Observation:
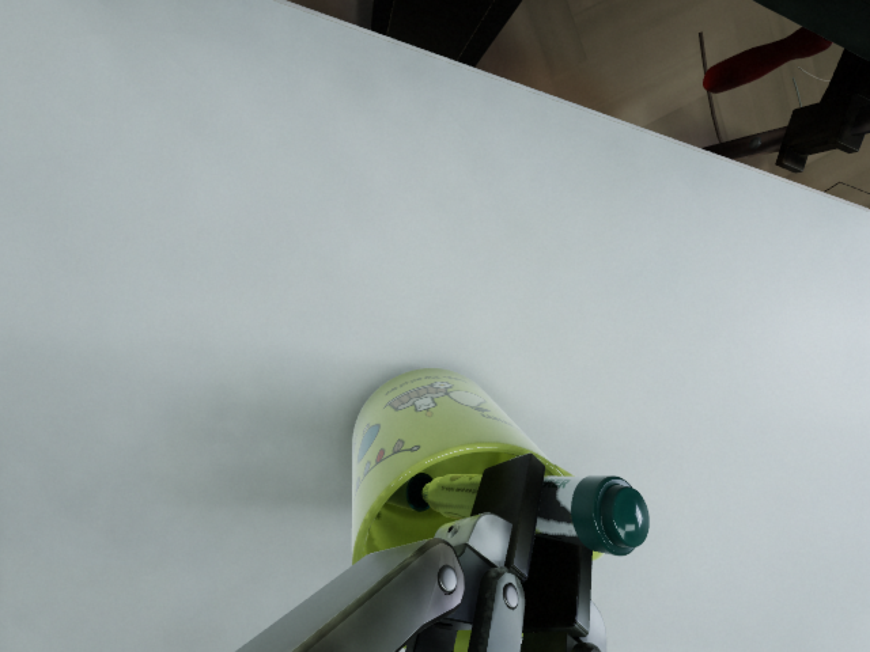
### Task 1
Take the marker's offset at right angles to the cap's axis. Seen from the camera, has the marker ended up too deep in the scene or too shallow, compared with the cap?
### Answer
Too shallow
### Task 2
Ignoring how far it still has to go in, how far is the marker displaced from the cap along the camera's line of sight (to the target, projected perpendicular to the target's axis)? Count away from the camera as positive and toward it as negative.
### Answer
-2.8 mm
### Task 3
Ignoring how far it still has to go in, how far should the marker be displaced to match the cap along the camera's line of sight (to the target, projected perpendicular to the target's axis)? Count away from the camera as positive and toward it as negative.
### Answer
+2.8 mm
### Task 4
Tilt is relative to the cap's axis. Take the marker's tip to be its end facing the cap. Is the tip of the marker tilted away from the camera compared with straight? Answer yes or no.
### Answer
yes
